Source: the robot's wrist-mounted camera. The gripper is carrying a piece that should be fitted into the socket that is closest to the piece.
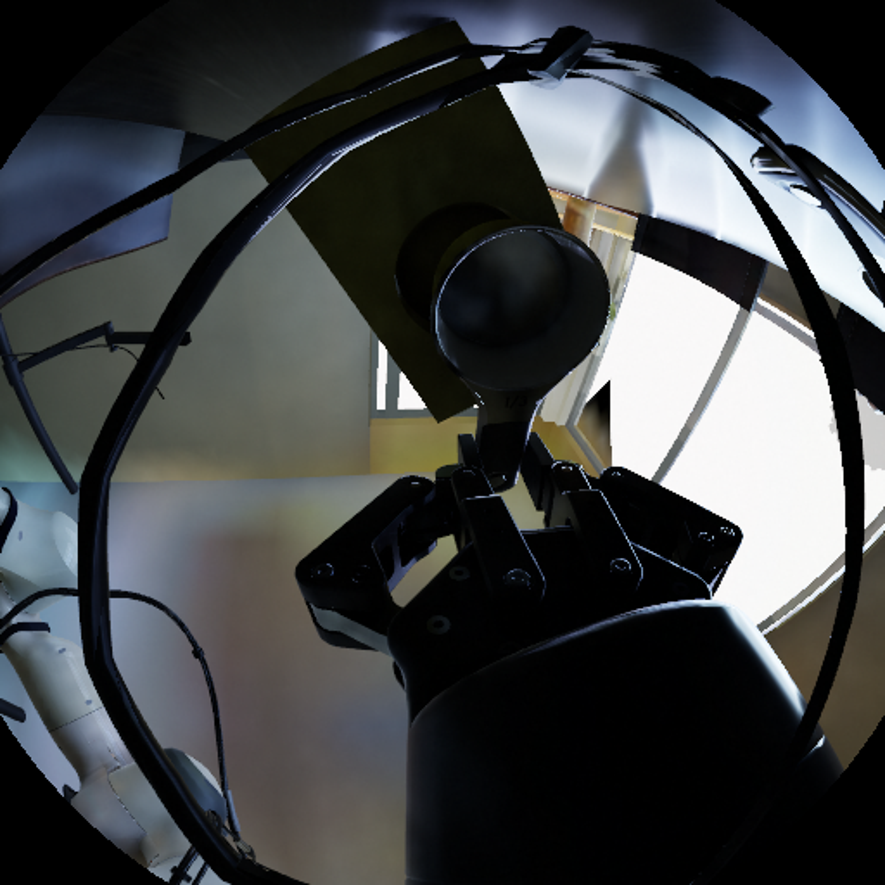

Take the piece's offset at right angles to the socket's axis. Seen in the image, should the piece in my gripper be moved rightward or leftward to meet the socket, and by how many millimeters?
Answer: Leftward, 11 mm

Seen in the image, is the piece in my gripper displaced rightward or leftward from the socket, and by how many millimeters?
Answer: Rightward, 11 mm

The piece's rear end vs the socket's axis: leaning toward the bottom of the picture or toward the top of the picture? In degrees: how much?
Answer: down, 5.4°

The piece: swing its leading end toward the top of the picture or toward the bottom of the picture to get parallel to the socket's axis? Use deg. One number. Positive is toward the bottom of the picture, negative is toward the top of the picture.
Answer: 5.4

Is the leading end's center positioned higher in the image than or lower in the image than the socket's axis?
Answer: lower

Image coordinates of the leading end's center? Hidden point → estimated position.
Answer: (504, 287)

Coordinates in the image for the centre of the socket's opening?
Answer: (471, 275)

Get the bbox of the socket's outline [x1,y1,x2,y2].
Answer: [395, 201, 542, 342]

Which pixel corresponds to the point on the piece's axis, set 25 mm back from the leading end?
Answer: (524, 314)

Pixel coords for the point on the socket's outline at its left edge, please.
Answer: (395, 278)

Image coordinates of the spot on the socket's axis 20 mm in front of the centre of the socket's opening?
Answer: (482, 288)

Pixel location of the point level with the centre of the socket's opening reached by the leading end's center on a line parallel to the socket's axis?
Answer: (496, 279)

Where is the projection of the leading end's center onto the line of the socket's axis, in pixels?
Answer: (477, 283)
